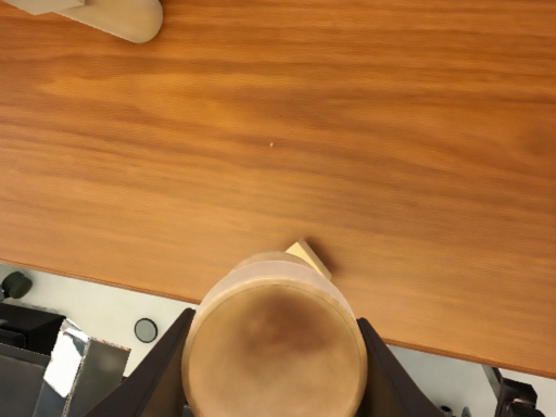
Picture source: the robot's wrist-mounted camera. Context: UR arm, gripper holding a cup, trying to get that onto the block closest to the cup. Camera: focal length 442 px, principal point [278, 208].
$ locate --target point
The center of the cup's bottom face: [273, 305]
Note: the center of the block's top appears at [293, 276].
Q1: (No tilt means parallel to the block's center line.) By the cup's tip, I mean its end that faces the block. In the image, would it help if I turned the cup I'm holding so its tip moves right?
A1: Yes
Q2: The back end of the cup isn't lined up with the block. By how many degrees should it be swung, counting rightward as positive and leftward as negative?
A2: -15°
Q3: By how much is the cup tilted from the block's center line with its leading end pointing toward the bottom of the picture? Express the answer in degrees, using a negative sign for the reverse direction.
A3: +1
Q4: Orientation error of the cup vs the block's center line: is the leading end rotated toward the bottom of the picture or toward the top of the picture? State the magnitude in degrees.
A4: down, 1°
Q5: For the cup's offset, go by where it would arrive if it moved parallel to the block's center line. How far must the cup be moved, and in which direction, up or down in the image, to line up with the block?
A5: 9 mm down
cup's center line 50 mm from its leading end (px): [274, 359]
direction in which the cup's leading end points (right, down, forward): [-0.02, -0.07, 1.00]
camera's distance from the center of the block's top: 25.2 cm
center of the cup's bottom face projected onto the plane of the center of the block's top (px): [311, 261]
